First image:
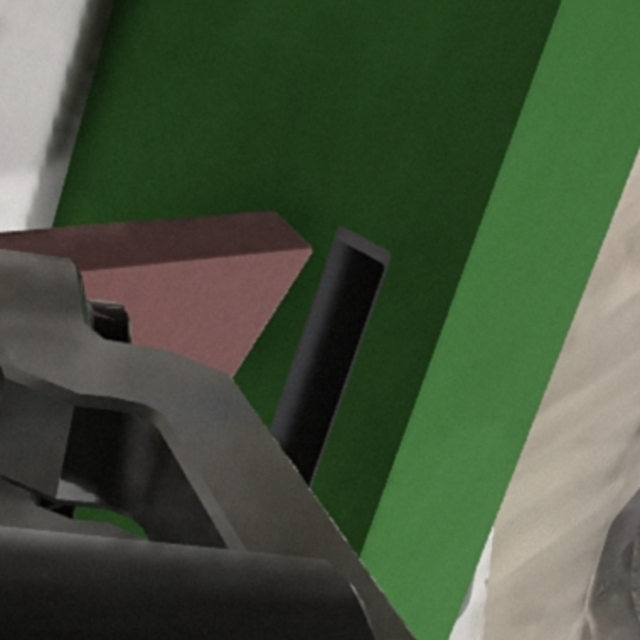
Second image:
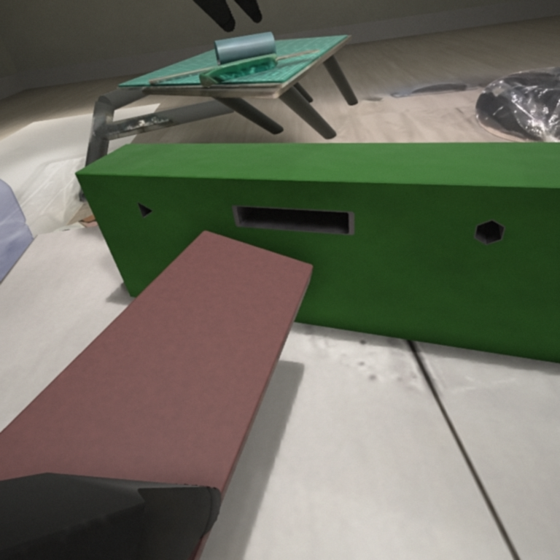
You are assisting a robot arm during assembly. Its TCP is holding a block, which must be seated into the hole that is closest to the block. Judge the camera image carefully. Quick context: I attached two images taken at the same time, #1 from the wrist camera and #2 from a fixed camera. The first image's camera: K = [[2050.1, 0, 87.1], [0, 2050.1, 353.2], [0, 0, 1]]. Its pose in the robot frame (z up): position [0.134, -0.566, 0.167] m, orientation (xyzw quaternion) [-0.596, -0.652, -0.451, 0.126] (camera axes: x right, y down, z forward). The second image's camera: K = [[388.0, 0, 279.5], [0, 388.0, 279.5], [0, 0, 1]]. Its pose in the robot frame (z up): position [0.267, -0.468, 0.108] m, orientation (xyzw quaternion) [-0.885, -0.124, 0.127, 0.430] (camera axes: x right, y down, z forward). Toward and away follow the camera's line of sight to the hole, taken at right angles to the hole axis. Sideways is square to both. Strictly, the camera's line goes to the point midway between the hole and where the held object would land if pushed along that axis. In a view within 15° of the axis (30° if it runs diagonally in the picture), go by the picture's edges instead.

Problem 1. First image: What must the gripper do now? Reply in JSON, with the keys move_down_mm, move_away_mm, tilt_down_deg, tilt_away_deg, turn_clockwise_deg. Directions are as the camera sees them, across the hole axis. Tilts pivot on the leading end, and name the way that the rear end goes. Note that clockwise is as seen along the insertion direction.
{"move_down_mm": 7.6, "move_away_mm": 0.3, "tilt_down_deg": 0, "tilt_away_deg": 0, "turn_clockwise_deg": -15}
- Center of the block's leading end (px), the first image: x=223, y=346
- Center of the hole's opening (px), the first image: x=312, y=392
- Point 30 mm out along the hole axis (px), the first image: x=156, y=428
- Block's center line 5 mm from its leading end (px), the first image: x=196, y=351
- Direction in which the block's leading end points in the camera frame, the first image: [0.66, -0.12, 0.74]
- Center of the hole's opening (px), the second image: x=290, y=219
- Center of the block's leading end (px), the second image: x=257, y=255
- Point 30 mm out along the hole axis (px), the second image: x=256, y=273
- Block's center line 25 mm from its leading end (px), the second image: x=221, y=307
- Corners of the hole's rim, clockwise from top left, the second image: x=236, y=206, x=348, y=212, x=349, y=234, x=240, y=226
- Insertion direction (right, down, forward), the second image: [0.33, -0.60, 0.73]
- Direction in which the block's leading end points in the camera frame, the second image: [0.33, -0.60, 0.73]
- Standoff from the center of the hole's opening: 15.8 mm
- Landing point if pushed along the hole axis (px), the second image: x=274, y=229
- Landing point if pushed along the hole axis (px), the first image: x=302, y=331
